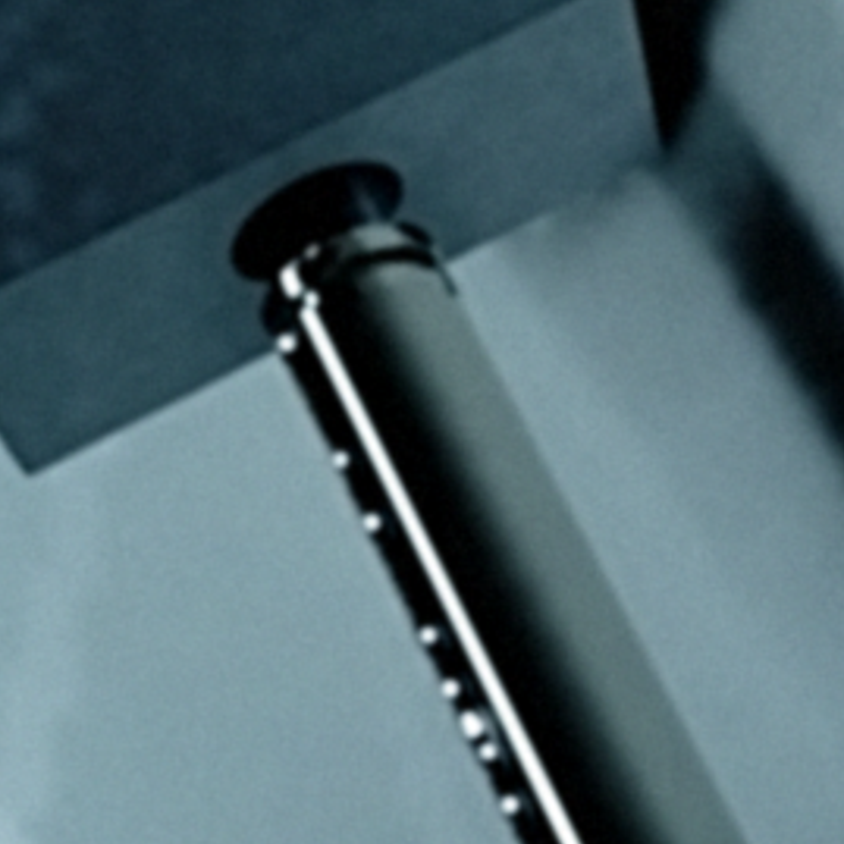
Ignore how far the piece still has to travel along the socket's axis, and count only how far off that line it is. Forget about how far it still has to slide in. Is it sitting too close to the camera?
Yes
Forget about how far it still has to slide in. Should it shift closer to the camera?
No
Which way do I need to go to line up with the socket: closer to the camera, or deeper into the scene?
Deeper into the scene.
